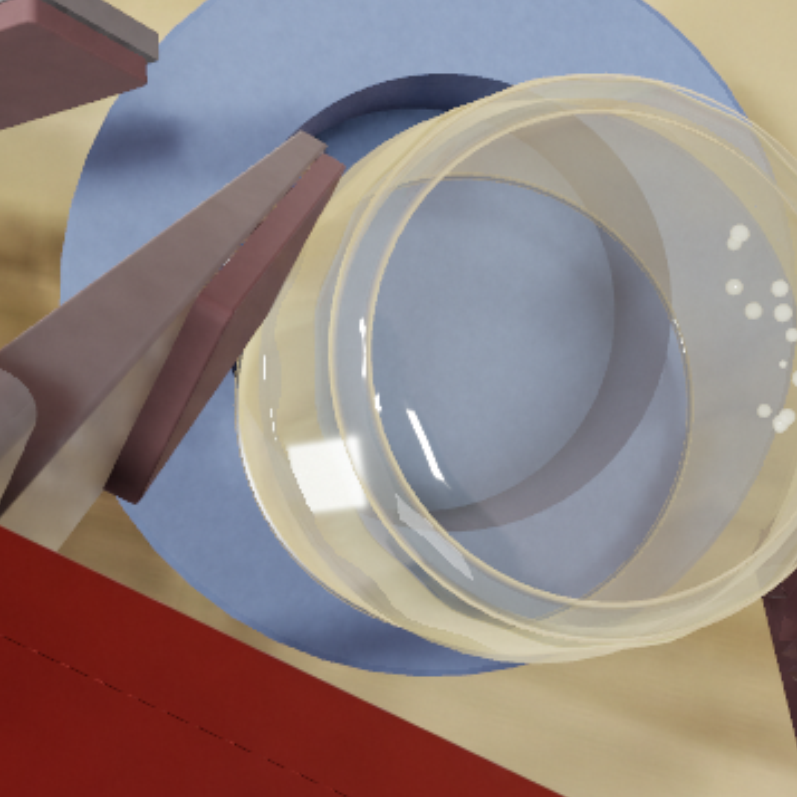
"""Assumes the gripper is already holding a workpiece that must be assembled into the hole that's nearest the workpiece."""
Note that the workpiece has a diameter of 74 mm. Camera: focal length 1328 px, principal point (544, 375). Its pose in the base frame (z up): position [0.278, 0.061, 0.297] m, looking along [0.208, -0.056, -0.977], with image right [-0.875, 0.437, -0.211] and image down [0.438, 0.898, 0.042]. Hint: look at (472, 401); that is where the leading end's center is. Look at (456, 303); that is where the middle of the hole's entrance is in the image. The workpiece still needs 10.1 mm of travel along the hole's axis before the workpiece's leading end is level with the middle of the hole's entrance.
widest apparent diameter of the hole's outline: 459 px
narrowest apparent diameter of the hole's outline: 447 px
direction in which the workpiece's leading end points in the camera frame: [-0.23, 0.08, 0.97]
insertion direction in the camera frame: [-0.26, -0.01, 0.96]
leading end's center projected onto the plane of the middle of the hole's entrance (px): (459, 399)
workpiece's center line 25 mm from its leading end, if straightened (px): (509, 406)
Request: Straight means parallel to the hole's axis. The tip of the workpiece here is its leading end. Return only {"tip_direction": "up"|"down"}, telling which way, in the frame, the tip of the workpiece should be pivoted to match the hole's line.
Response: {"tip_direction": "up"}
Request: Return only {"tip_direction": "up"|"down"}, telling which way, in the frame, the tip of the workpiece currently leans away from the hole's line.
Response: {"tip_direction": "down"}
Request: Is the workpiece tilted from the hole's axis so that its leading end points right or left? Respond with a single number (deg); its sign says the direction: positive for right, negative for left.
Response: 2
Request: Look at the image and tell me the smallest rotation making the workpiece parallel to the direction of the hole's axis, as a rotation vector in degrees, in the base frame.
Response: [-5, 0, -2]
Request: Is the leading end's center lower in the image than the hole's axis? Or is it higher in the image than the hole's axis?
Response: lower
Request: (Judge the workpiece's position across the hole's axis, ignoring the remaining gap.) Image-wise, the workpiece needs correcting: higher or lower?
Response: Higher
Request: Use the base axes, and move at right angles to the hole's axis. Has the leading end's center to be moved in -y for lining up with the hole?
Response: yes
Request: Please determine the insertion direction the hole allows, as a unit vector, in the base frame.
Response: [0.43, -0.18, -0.89]
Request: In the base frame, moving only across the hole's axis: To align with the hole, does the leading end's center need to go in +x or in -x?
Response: -x
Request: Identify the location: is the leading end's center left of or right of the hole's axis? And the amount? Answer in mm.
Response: right, 0.5 mm
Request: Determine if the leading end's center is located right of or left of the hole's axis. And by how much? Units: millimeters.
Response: right, 0.5 mm
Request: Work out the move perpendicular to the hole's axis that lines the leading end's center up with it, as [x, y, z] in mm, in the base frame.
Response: [-6.7, -14.7, -0.3]
